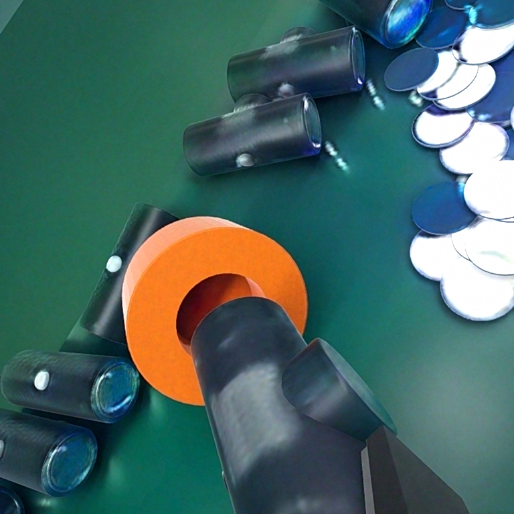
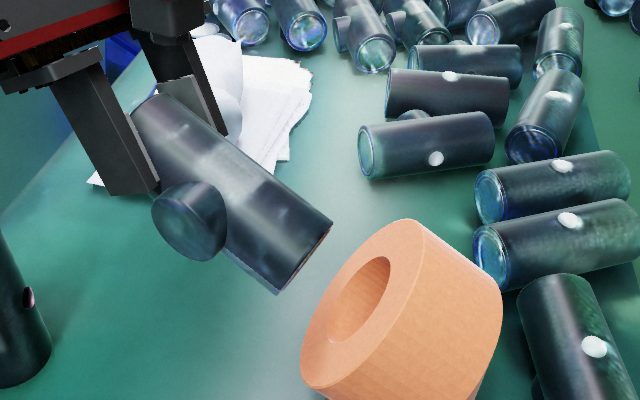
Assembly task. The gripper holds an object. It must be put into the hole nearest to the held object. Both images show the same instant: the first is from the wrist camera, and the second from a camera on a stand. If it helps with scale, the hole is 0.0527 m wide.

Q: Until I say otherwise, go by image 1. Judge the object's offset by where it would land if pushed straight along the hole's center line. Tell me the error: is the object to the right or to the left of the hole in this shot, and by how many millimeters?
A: To the left, 2 millimeters
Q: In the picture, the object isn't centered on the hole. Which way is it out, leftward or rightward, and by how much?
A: Leftward, 2 mm
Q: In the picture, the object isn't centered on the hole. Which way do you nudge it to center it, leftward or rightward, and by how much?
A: Rightward, 2 mm
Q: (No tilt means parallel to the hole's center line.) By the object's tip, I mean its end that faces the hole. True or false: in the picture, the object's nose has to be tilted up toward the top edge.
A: False
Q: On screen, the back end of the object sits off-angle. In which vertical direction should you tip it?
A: Up
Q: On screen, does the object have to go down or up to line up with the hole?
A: Down
